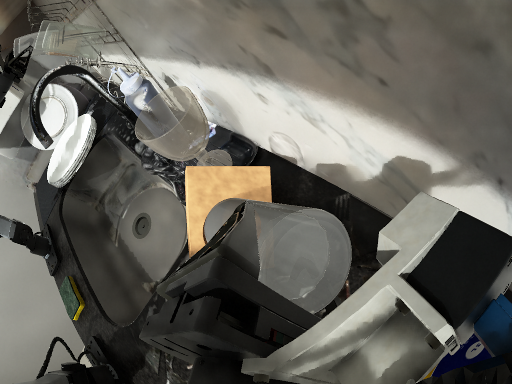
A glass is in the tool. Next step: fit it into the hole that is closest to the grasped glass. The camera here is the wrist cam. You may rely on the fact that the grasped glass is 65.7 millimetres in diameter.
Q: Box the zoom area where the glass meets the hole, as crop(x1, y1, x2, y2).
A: crop(160, 160, 340, 340)
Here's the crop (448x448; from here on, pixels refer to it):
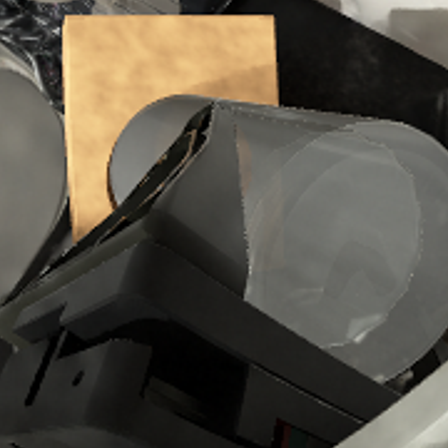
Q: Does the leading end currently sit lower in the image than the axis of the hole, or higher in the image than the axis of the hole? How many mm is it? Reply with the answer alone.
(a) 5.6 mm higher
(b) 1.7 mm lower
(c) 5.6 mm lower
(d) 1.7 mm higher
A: a
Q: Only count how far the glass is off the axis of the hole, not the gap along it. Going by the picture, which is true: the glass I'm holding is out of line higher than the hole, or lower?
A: higher
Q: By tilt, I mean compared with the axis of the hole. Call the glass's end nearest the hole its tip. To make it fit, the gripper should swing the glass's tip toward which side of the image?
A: Right
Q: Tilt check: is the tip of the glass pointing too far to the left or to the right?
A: left
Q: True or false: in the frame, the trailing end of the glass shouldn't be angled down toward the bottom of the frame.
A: True
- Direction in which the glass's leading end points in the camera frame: [-0.37, 0.00, 0.93]
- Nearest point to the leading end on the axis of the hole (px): (192, 182)
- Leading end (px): (185, 169)
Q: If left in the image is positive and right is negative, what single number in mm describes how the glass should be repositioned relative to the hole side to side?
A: -3.3 mm
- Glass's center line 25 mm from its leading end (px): (202, 179)
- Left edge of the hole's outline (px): (106, 180)
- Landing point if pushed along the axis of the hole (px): (176, 166)
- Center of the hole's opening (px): (183, 178)
